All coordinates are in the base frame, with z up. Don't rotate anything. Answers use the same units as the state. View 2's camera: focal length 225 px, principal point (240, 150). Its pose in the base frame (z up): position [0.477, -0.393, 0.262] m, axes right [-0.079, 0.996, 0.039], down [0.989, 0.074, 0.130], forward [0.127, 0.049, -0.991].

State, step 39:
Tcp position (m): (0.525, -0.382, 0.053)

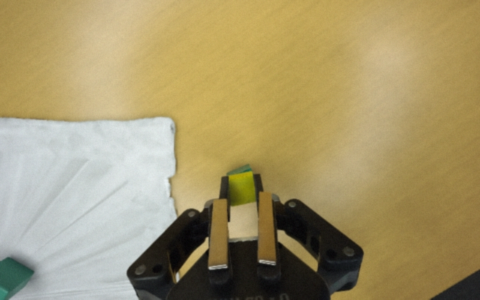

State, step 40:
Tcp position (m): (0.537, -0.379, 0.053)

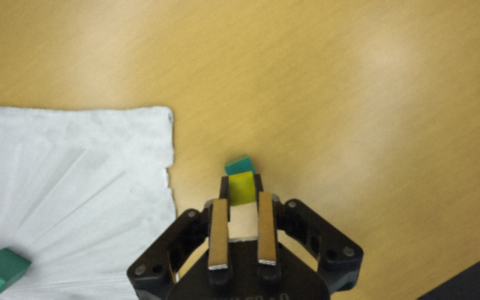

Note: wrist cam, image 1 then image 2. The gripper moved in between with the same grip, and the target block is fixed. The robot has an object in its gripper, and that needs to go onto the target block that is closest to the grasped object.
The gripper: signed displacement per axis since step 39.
(0.012, 0.003, 0.000)
